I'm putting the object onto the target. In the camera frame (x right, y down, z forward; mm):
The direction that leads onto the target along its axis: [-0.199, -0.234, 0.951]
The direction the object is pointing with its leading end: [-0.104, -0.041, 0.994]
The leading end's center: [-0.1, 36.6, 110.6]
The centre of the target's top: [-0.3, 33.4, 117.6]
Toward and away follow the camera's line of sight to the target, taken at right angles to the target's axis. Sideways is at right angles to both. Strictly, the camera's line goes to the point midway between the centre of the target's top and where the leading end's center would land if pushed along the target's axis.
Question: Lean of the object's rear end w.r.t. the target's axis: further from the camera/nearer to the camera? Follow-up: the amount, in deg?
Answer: nearer, 13°
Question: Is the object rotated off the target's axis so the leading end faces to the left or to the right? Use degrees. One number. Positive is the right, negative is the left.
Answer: 1
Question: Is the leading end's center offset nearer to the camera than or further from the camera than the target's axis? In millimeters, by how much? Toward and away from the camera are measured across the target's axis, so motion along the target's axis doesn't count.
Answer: further, 0.9 mm
